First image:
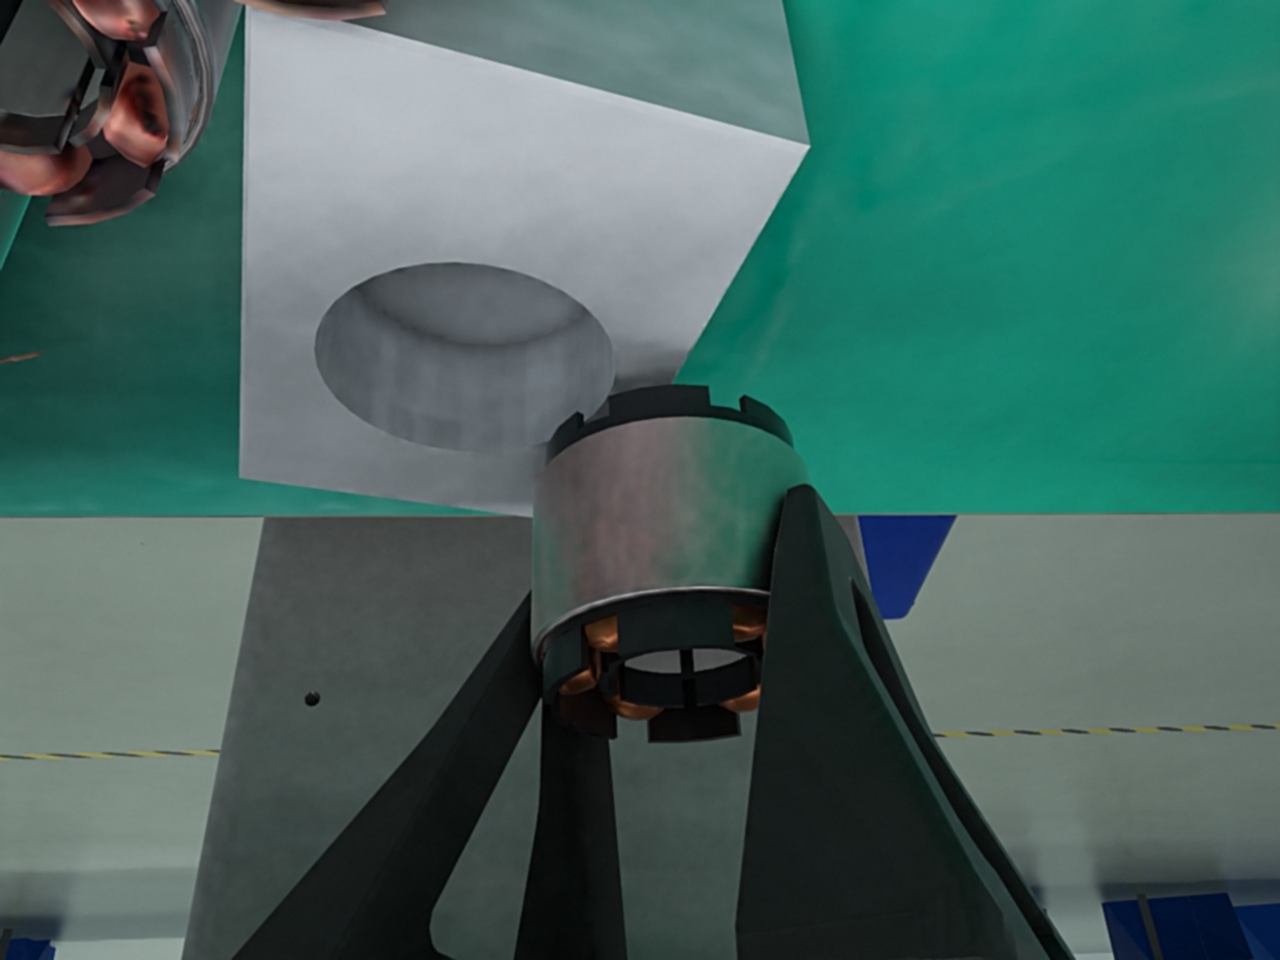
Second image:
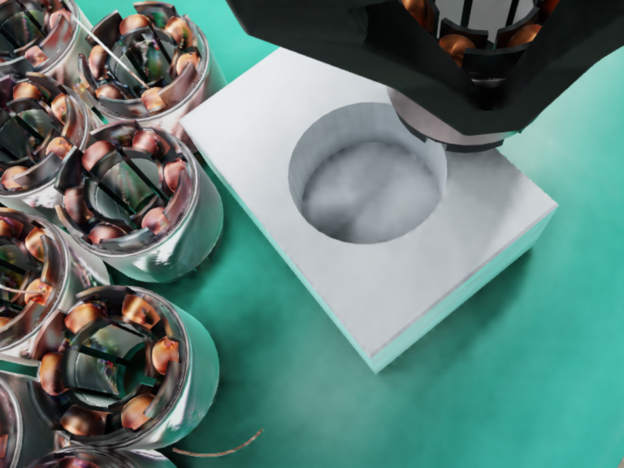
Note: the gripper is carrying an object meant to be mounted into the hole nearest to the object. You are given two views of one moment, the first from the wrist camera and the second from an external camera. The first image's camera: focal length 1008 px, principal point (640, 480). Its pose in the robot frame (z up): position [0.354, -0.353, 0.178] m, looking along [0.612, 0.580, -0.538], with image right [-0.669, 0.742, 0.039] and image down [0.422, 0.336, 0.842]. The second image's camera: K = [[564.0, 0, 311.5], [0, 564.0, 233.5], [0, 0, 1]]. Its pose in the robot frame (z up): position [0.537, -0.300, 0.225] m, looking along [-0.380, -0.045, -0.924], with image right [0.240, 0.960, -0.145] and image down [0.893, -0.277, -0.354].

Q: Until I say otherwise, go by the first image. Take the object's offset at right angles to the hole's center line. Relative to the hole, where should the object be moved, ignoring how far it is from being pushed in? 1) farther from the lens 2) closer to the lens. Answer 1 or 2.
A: 2
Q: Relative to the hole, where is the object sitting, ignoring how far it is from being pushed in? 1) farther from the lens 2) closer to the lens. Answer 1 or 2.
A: 1
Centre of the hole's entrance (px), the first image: (468, 368)
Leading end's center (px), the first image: (669, 459)
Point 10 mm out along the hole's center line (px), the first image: (464, 420)
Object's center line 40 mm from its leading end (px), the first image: (686, 693)
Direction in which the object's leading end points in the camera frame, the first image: [-0.05, -0.85, 0.53]
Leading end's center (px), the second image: (464, 89)
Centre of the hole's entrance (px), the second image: (365, 169)
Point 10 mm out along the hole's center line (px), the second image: (363, 153)
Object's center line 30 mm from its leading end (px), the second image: (479, 13)
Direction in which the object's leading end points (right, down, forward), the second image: [0.13, 0.35, 0.93]
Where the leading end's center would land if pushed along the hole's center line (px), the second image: (460, 107)
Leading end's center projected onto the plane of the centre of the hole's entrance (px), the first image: (666, 413)
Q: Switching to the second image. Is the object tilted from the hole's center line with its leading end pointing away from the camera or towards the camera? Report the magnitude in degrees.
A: 0 degrees
